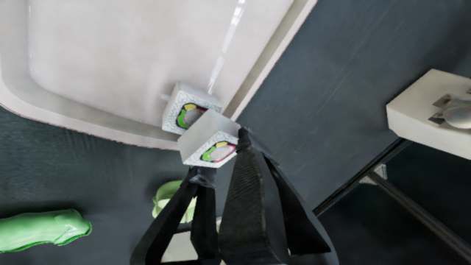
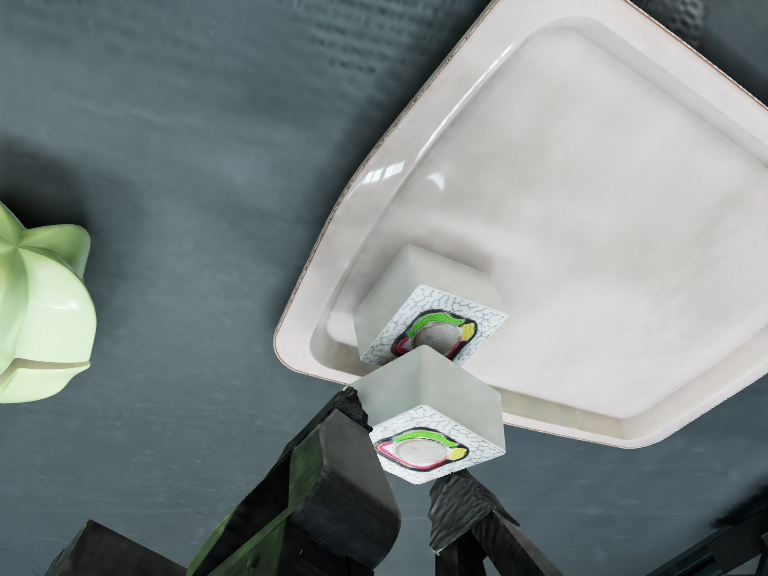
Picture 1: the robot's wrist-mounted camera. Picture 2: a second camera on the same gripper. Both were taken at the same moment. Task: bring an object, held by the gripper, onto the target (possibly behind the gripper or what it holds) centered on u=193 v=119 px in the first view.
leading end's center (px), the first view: (210, 131)
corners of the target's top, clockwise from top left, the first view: (179, 89), (224, 108), (204, 141), (161, 130)
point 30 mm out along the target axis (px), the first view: (199, 143)
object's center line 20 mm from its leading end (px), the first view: (218, 151)
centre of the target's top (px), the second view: (434, 339)
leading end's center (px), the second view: (421, 389)
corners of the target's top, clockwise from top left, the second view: (420, 284), (512, 316), (446, 385), (358, 362)
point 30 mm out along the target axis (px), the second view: (459, 415)
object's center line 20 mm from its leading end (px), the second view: (420, 446)
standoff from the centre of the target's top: 11.0 mm
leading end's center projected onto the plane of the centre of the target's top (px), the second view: (413, 363)
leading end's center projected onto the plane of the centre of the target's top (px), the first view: (207, 123)
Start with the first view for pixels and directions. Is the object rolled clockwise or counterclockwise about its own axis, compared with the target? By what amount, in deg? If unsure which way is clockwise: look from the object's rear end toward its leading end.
clockwise, 12°
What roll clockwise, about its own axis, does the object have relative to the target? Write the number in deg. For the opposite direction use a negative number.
12
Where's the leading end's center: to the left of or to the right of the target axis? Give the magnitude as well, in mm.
right, 10.0 mm
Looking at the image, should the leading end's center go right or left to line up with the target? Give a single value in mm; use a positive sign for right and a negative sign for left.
-10.0
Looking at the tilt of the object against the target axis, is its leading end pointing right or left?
left
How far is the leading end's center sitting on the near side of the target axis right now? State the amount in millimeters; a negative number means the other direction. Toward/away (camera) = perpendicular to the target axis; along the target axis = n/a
-8.0
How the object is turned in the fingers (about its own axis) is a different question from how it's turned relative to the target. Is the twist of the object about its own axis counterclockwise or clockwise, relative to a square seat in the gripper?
clockwise
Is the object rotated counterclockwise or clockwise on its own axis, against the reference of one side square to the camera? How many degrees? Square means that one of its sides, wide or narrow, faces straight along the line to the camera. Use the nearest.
counterclockwise, 33°
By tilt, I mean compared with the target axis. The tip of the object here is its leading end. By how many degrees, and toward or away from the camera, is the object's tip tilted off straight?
14 degrees, toward the camera.
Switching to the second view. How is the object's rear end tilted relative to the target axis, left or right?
left
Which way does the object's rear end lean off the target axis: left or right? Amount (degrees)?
left, 14°
